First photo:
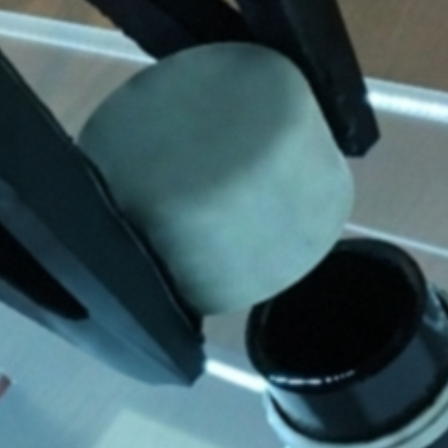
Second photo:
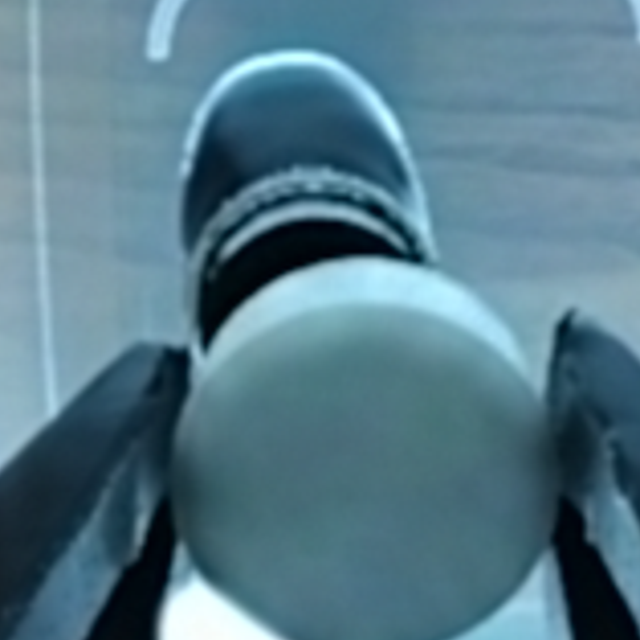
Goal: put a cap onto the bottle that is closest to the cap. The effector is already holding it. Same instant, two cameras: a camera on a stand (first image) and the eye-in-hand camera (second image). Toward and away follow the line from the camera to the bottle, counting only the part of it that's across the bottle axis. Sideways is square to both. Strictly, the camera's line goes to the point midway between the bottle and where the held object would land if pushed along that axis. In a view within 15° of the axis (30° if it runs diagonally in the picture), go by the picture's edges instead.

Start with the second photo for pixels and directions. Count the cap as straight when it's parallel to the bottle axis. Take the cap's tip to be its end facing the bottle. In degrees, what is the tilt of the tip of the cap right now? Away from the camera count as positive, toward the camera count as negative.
+2°
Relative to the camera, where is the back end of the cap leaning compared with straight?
Toward the camera
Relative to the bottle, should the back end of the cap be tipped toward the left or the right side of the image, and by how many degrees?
Toward the right side, 4 degrees
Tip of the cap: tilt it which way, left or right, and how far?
4° to the left
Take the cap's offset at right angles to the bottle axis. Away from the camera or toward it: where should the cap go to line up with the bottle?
Toward it
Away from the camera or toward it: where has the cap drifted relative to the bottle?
Away from it
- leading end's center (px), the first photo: x=233, y=221
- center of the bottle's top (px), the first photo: x=332, y=310
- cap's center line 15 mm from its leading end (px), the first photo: x=185, y=129
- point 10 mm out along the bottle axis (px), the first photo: x=301, y=261
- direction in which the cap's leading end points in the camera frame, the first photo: [0.39, 0.67, 0.63]
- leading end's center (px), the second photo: x=365, y=429
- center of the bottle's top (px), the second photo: x=317, y=334
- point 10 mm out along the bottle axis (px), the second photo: x=321, y=361
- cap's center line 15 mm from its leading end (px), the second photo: x=365, y=495
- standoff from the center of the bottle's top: 21 mm
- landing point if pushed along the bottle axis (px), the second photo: x=349, y=361
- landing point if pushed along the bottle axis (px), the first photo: x=299, y=324
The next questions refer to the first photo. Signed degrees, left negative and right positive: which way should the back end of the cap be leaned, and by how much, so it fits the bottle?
-4°
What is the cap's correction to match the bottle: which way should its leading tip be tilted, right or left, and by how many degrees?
Right, 4 degrees
